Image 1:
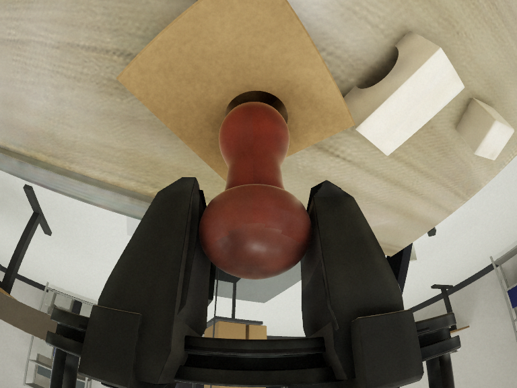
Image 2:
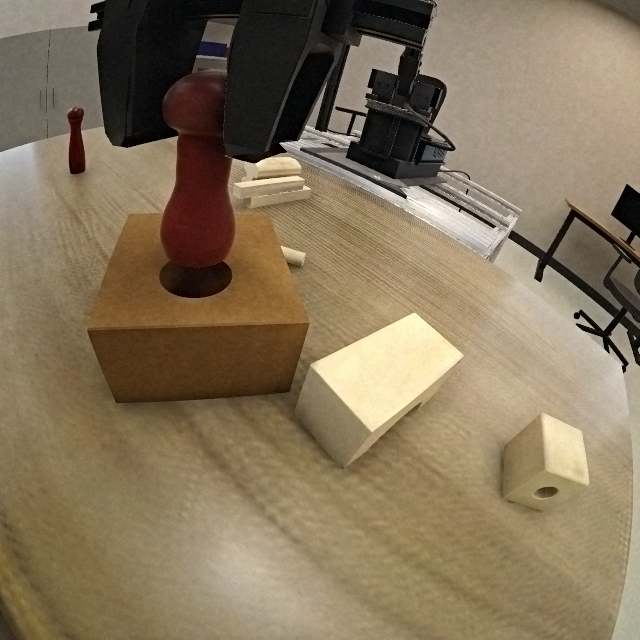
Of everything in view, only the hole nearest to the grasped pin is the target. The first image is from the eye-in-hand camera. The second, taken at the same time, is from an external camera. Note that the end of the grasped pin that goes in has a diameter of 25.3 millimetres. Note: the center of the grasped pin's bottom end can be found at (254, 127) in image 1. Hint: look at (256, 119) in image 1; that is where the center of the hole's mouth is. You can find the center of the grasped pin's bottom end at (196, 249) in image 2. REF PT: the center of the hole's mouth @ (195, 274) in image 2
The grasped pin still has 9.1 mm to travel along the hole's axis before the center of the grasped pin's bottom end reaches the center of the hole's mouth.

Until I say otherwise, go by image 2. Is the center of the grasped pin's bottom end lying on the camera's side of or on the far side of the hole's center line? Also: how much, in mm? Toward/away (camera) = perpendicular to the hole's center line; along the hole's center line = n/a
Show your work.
Image 2: leading end at (196, 249), hole at (195, 274)
Image 1: leading end at (254, 127), hole at (256, 119)
Let g be the gap along the axis, d the offset away from image 2's camera, and s the offset to the right in image 2
s ≈ 0.3 mm
In image 2 it looks 8.5 mm out along the axis: 0.81 g + 0.58 d = 8.5
In image 1 it looks 3.3 mm out along the axis: 0.52 g - 0.7 d - 0.49 s = 3.3
Solving: g = 9.2 mm, d = 1.9 mm
=> 1.9 mm to the far side
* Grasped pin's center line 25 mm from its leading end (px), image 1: (254, 172)
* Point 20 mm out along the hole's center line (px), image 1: (255, 148)
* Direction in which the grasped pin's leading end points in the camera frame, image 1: [-0.02, -0.74, 0.67]
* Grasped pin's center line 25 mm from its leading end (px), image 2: (202, 179)
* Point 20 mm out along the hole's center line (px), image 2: (196, 222)
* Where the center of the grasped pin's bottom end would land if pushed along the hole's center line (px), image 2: (196, 271)
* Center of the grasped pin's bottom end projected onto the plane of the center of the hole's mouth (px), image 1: (254, 115)
